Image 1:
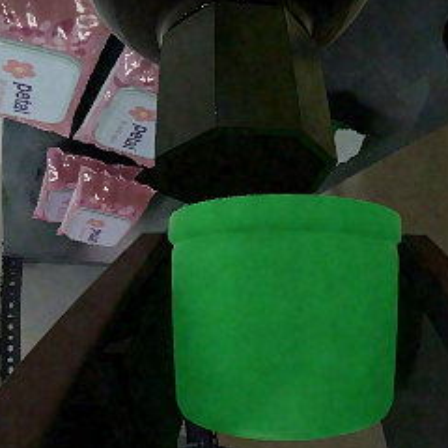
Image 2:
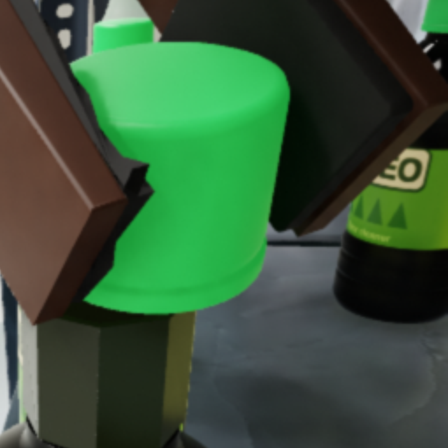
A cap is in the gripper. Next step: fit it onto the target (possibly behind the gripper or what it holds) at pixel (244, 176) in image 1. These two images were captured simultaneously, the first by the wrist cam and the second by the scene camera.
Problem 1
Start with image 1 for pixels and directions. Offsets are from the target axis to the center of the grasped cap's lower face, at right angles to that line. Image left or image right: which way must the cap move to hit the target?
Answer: Image left

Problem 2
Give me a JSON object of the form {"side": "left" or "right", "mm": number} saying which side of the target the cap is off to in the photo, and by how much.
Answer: {"side": "right", "mm": 4.8}

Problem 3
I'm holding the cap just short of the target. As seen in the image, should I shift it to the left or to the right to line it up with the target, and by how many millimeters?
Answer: To the left, 4.8 mm

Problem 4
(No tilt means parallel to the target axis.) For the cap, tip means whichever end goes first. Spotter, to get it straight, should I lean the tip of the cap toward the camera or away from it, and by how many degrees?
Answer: Away from the camera, 10°

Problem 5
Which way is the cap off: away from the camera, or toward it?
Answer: away

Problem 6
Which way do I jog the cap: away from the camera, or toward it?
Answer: toward

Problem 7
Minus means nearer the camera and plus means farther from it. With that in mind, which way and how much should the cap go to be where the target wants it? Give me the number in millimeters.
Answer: -2.3 mm

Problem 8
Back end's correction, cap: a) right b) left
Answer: a
